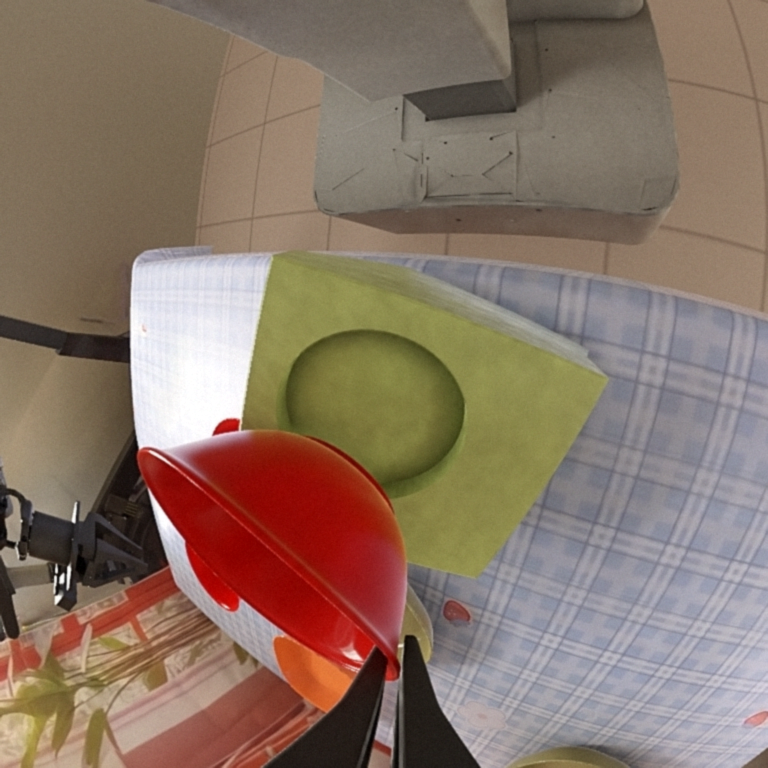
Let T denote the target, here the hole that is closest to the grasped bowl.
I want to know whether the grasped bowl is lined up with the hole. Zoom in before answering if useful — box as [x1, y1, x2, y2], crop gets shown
[220, 240, 590, 610]
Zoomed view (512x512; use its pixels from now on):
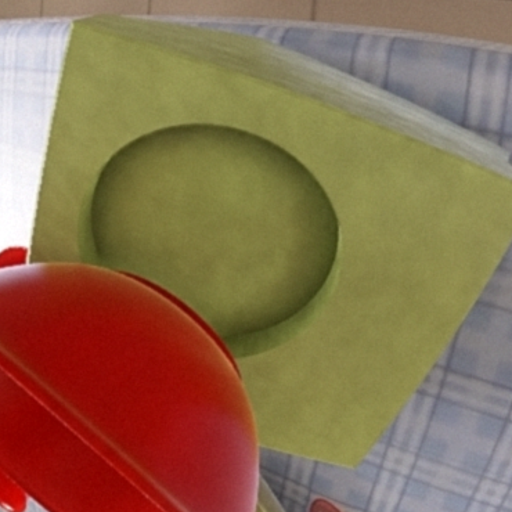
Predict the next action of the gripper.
Swing the grasped bowl's back end 20° right and 18° to the near side, pivoting on its leading end. Shift the grasped bowl 5 mm right and 21 mm to the near side. Then push it straight in.
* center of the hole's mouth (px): x=205, y=255
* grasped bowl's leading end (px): x=157, y=348
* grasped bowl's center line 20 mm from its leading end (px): x=113, y=398
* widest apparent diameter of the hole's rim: 268 px
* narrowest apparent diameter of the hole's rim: 231 px
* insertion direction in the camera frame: [0.11, -0.40, 0.91]
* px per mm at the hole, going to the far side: 2.9
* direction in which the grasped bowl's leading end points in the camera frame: [0.51, -0.50, 0.70]
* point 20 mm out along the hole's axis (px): x=194, y=293
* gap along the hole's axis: 22 mm
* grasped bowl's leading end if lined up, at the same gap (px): x=192, y=297
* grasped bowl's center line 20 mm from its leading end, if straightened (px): x=140, y=398
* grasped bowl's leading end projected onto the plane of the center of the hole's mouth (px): x=172, y=304
